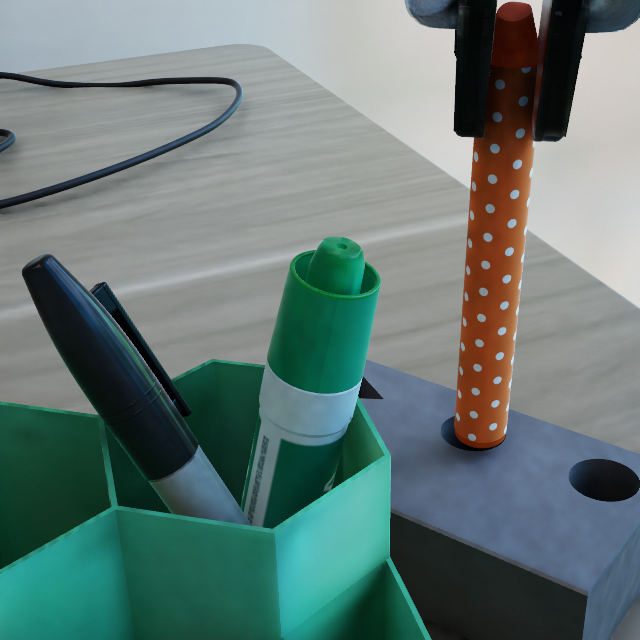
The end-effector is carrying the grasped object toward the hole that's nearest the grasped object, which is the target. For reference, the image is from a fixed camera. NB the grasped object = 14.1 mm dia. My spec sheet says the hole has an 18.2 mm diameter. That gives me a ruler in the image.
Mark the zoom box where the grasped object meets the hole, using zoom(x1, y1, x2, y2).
zoom(300, 270, 580, 550)
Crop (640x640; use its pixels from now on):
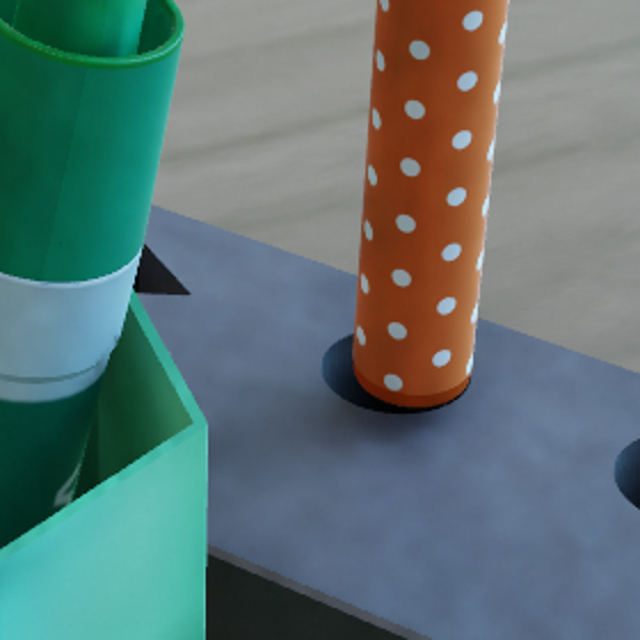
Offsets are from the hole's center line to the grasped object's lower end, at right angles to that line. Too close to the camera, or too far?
Too close.
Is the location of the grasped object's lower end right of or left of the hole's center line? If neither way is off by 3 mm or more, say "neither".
neither
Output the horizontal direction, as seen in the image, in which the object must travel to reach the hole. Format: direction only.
left
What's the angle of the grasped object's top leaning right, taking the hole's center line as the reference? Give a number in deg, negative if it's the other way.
1
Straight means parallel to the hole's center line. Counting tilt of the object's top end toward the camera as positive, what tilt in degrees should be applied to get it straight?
-4°
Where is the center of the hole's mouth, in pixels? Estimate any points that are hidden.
(396, 369)
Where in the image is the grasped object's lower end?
(411, 373)
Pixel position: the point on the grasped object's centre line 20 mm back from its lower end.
(422, 237)
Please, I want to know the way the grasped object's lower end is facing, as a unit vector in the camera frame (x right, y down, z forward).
[0.01, 0.84, 0.54]
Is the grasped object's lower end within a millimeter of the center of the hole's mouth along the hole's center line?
No
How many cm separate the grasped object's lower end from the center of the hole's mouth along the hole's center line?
0.32 cm
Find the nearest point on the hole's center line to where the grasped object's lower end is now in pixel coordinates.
(397, 348)
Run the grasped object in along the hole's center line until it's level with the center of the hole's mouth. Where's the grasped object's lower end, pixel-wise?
(409, 395)
